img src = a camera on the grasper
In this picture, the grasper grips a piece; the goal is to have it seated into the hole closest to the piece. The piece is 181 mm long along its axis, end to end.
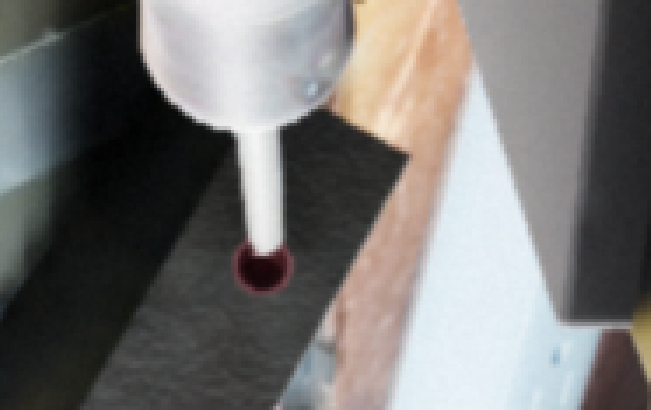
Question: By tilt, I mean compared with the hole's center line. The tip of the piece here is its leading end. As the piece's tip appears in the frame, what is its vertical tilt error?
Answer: Tip tilted down

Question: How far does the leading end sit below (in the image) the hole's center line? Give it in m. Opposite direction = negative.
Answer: -0.0022

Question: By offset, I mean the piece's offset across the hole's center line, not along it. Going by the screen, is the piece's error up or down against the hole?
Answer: The error is up on the screen.

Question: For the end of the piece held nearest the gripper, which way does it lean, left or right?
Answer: left

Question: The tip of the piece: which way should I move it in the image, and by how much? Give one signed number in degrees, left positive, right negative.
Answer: 3°

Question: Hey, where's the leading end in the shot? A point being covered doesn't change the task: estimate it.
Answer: (267, 249)

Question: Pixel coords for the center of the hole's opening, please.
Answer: (262, 265)

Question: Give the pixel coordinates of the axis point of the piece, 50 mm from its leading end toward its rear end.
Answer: (262, 136)

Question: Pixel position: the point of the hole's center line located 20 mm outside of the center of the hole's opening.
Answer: (269, 245)

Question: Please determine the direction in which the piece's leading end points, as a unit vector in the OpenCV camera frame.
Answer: [0.04, 0.45, 0.89]

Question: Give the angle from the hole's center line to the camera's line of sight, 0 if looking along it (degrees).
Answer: 9°

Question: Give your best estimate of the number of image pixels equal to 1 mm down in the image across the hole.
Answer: 6.3

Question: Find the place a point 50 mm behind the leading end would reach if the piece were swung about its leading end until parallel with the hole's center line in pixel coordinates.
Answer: (287, 186)

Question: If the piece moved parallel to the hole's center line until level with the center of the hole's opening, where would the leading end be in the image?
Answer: (266, 251)
